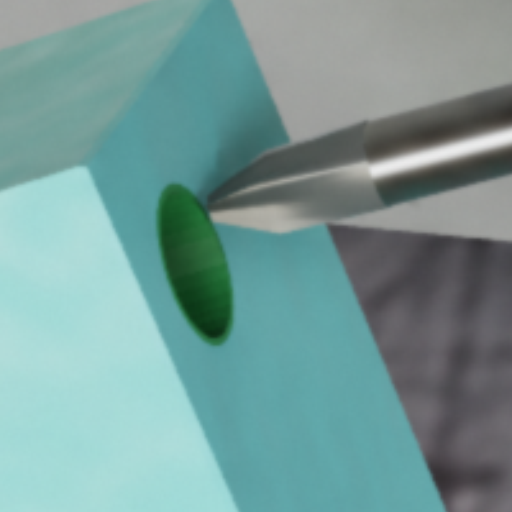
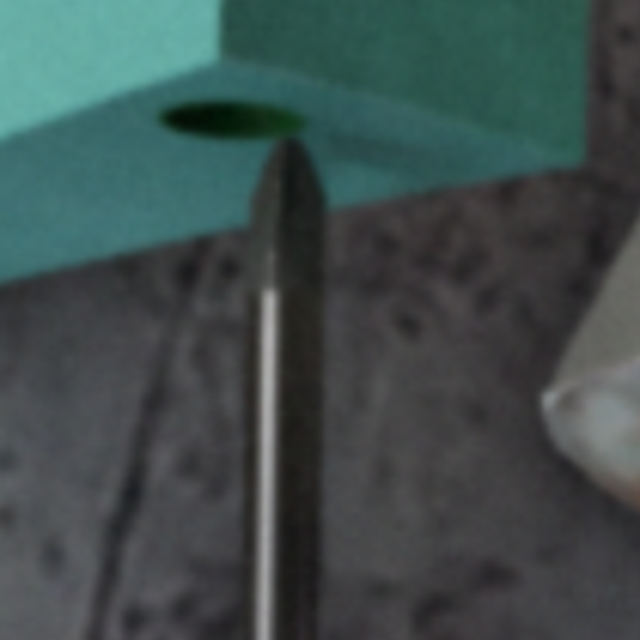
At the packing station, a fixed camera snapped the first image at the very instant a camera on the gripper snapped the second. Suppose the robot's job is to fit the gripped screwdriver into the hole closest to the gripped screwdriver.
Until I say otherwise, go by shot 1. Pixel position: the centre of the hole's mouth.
(195, 264)

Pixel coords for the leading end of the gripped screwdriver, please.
(209, 208)

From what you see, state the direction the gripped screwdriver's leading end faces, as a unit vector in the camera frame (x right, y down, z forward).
[-0.94, 0.22, 0.26]

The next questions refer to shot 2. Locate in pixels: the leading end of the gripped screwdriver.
(289, 138)

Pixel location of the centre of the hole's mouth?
(232, 121)

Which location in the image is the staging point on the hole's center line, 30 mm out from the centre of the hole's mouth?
(213, 514)

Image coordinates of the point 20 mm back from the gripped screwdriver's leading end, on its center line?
(284, 399)

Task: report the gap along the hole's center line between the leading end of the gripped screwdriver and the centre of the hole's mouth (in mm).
1.1 mm

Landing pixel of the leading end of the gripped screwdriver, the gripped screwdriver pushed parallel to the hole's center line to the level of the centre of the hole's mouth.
(289, 124)

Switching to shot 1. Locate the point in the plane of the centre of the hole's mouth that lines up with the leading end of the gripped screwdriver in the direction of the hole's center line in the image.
(195, 213)

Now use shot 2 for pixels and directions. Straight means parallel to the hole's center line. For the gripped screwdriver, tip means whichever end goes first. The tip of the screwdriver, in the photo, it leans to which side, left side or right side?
left

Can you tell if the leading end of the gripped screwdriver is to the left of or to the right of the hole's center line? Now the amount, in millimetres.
right, 4.2 mm

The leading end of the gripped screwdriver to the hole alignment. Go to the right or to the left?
left

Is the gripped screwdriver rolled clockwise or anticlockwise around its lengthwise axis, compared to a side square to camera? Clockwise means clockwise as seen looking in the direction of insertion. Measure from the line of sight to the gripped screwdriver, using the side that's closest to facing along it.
clockwise

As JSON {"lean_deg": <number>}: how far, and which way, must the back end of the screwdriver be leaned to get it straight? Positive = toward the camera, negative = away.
{"lean_deg": 6}

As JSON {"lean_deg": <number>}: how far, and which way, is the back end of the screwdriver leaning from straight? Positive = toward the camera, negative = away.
{"lean_deg": -6}
